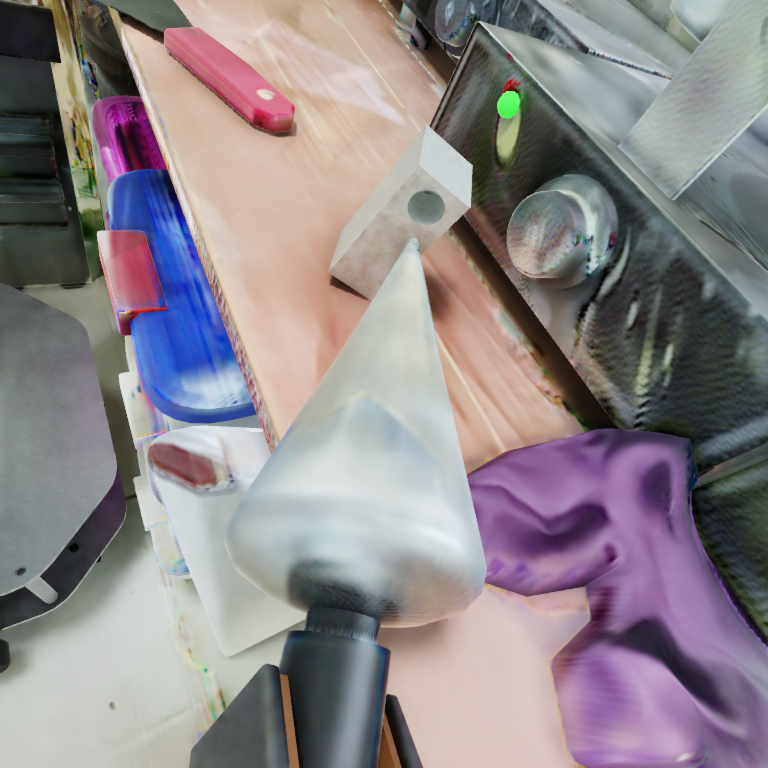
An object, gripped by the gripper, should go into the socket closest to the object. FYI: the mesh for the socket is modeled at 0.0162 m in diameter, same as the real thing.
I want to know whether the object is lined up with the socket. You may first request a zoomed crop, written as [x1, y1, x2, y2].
[310, 150, 490, 330]
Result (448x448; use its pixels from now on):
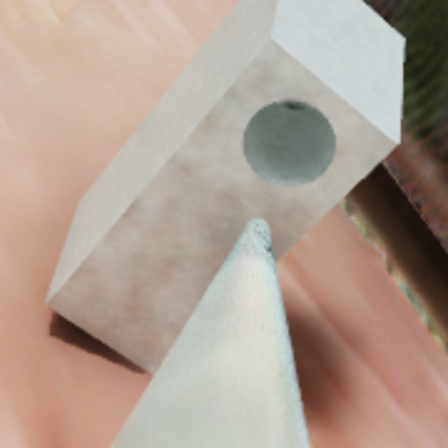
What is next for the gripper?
Move the object 3 mm right and 12 mm towards the camera. Then guide it straight in.
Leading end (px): (259, 222)
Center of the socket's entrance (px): (289, 144)
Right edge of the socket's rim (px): (335, 152)
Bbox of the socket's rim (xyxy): [242, 100, 335, 186]
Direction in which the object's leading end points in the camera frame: [0.15, -0.78, 0.60]
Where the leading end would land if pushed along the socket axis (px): (262, 202)
